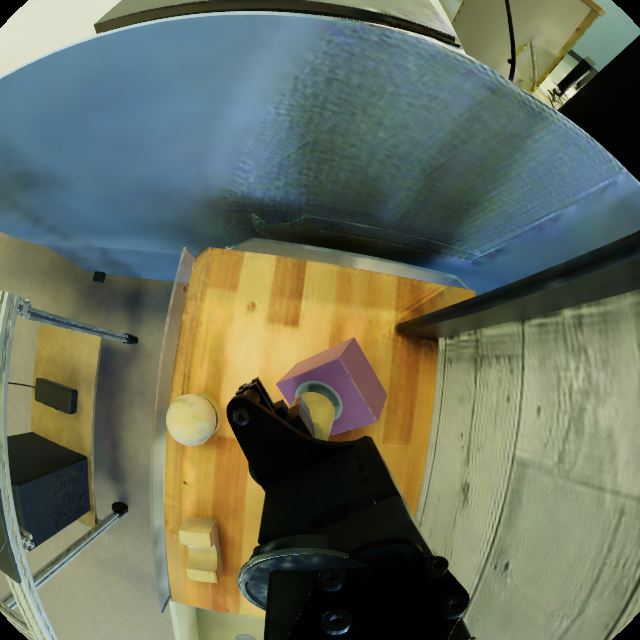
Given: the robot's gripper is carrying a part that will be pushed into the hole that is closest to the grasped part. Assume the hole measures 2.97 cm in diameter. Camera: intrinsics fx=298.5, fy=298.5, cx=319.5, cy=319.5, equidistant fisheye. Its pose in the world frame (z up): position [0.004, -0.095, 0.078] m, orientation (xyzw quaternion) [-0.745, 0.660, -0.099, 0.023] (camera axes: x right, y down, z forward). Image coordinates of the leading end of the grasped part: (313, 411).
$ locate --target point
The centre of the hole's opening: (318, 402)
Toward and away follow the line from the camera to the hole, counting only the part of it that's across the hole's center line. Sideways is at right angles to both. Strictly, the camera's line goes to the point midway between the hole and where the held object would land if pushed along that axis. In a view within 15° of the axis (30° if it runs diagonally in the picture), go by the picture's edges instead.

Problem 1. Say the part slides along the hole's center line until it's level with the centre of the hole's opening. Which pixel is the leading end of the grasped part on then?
(317, 405)
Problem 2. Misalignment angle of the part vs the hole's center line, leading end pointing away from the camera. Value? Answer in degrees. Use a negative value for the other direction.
8.6
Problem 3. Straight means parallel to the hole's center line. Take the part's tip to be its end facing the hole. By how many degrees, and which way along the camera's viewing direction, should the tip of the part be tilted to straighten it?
8.6° toward the camera
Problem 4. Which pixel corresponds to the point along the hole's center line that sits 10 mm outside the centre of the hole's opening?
(312, 411)
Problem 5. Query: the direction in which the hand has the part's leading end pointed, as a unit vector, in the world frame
[0.44, -0.26, -0.86]
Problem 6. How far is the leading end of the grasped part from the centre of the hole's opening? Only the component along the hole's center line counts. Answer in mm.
7.1 mm
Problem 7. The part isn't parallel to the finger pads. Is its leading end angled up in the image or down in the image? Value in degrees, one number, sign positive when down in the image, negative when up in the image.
-0.8
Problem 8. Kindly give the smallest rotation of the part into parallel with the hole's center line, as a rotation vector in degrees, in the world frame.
[-9, -6, -3]
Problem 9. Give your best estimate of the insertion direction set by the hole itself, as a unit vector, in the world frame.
[0.50, -0.41, -0.76]
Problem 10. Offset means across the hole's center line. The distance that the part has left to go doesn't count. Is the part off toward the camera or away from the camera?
away from the camera
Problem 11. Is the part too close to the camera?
No.
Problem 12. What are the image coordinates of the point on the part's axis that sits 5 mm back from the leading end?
(311, 415)
